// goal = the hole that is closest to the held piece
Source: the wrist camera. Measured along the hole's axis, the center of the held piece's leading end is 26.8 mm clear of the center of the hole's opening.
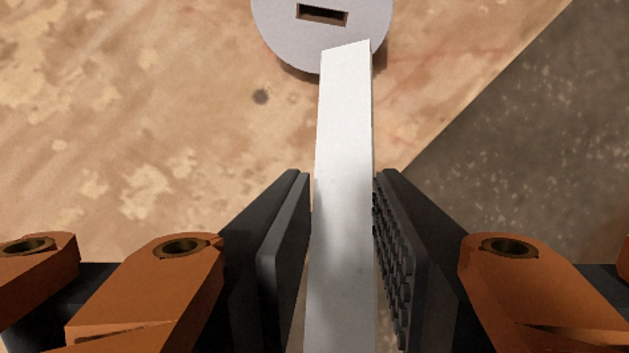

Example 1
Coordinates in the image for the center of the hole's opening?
(321, 15)

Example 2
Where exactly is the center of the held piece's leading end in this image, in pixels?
(346, 50)

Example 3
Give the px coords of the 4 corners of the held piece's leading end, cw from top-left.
(321, 50), (369, 38), (372, 51), (325, 62)

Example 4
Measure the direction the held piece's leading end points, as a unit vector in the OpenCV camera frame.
[0.04, -0.92, 0.40]

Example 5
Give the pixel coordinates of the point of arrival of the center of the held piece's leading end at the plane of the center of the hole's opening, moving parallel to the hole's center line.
(348, 11)

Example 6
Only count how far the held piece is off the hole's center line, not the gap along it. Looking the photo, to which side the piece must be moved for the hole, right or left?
Left

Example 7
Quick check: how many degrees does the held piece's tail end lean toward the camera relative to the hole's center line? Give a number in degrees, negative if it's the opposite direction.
-1

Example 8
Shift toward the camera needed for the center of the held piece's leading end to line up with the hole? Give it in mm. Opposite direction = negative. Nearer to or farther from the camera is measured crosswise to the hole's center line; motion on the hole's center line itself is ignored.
-2

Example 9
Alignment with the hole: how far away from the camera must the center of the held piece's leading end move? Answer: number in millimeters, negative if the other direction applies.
2

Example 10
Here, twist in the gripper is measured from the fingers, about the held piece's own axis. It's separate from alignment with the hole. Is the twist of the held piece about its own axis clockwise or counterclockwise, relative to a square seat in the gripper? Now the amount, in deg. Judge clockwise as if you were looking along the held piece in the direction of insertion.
counterclockwise, 15 degrees

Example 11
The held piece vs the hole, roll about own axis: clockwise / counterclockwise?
counterclockwise

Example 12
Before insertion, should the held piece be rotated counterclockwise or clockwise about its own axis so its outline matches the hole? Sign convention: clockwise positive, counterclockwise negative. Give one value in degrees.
26
